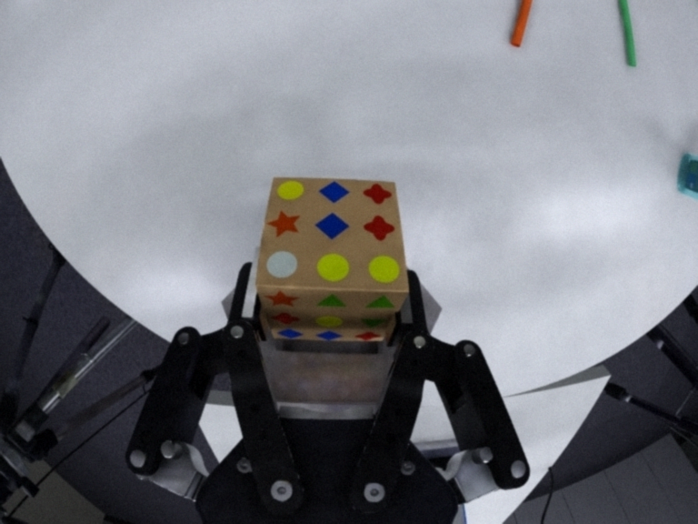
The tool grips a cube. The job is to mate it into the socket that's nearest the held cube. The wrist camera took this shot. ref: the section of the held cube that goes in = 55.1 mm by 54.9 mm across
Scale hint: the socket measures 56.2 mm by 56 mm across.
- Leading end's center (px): (330, 291)
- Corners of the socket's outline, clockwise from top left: (286, 265), (379, 268), (384, 354), (274, 350)
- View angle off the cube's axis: 27 deg
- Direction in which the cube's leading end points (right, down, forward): [-0.05, 0.53, 0.85]
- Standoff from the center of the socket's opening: 13.3 mm
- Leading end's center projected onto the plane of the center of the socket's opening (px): (330, 305)
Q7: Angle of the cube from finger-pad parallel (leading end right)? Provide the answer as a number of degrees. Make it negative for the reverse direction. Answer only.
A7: 2
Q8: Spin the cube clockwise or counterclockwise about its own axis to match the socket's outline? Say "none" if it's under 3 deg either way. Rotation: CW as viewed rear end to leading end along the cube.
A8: none
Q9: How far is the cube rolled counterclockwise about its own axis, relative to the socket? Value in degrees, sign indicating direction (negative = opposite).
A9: 1
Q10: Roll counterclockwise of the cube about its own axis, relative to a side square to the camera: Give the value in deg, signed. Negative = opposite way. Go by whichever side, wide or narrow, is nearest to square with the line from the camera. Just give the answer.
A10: 0
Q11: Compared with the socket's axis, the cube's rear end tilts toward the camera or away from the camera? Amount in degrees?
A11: Toward, 8 deg
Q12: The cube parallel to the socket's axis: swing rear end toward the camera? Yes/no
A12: No
